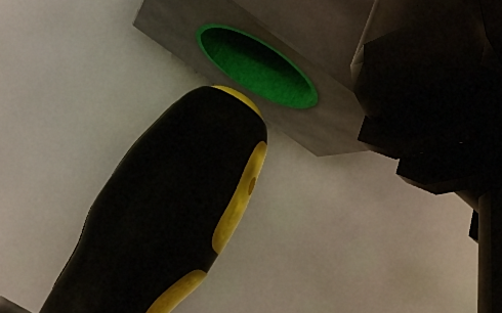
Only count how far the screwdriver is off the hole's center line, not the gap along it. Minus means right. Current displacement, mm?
-1 mm

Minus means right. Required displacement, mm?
1 mm

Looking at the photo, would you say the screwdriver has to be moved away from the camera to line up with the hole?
Yes

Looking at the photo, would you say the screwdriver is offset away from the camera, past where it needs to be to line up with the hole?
No

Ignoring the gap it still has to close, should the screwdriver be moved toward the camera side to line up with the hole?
No
